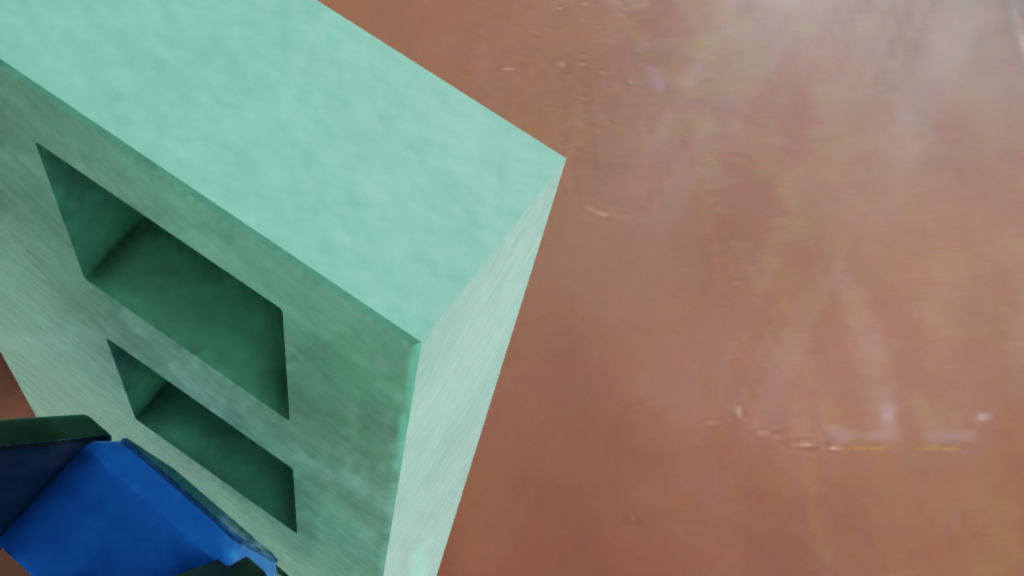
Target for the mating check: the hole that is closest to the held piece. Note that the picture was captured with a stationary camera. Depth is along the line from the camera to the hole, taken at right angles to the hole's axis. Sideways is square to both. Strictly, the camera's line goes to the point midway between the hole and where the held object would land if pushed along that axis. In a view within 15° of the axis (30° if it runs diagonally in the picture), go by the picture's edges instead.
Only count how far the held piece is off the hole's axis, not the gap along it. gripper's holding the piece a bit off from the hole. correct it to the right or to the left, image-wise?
to the left

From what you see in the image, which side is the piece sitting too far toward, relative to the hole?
The right

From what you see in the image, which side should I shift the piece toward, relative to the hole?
The left

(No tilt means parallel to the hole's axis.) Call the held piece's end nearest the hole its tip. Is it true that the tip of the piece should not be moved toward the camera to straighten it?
Yes

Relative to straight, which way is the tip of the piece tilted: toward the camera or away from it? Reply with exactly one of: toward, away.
toward

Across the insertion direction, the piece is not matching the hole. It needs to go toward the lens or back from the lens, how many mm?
Back from the lens, 3.4 mm.

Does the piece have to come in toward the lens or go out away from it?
out
